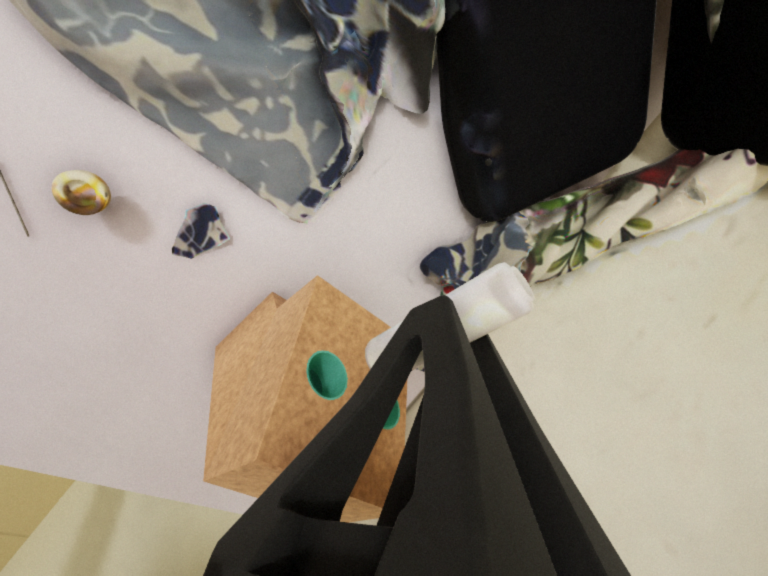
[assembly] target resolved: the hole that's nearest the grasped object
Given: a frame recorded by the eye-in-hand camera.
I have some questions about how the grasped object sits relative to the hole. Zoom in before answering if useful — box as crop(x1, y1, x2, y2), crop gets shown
crop(230, 160, 530, 460)
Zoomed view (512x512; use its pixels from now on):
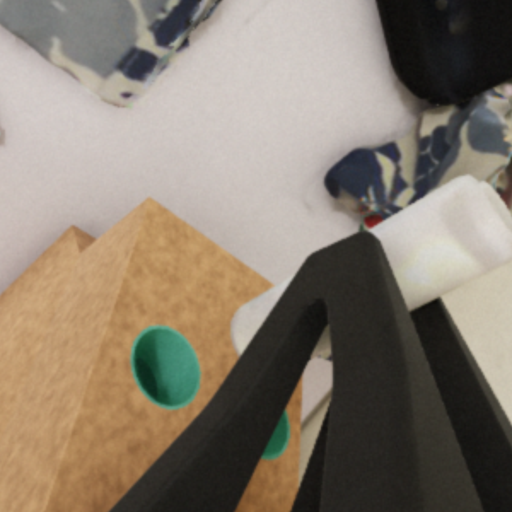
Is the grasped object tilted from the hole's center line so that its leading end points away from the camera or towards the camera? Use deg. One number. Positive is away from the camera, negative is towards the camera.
-2
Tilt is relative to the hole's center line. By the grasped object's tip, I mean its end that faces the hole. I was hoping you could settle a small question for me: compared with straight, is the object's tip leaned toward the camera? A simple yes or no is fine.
Yes
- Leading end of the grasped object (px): (251, 344)
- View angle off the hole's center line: 42°
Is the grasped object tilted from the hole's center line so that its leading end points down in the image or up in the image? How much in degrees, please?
1° down
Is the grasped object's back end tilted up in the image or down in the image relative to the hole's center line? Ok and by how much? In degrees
1° up
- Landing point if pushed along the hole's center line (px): (174, 384)
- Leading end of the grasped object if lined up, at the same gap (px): (242, 324)
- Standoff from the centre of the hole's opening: 26.8 mm
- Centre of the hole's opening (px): (167, 366)
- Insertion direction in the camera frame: [-0.70, 0.47, 0.54]
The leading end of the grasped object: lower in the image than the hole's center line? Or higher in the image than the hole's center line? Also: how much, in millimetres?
4.5 mm lower
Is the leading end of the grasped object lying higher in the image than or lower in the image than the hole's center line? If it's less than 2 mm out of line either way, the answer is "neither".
Lower
